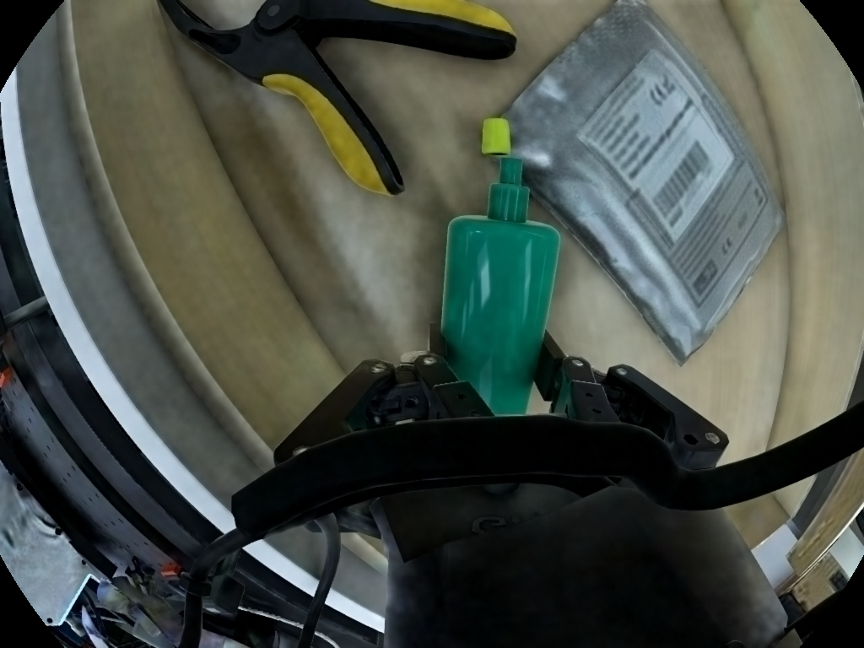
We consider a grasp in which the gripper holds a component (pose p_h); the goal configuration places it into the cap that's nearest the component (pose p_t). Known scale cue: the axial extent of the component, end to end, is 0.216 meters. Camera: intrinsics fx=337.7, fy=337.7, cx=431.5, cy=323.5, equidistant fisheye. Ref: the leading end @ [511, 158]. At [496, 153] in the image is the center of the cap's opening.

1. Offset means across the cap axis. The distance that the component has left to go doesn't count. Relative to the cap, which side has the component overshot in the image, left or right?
Right
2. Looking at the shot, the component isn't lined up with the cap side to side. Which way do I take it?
Left
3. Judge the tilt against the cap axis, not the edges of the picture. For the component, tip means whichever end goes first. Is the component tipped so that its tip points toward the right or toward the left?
Its tip points toward the right.
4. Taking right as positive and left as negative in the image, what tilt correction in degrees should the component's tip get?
-4°
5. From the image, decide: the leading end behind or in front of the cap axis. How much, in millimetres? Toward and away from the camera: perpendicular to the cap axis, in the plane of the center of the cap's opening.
Can't tell exactly from this view: probably between 7 mm in front and 10 mm behind. I'd look again from closer, or from another side.
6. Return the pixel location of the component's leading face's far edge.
[511, 159]
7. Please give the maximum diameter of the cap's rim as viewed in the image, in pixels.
24
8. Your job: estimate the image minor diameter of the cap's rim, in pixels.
2
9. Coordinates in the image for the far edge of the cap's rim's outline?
[496, 155]
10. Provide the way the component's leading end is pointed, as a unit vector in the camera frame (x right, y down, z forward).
[0.05, -0.91, -0.40]
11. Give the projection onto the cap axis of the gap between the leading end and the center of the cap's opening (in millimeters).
2
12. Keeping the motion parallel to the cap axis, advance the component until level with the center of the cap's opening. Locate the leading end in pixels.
[511, 153]
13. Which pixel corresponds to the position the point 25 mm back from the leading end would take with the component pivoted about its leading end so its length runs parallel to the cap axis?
[510, 219]
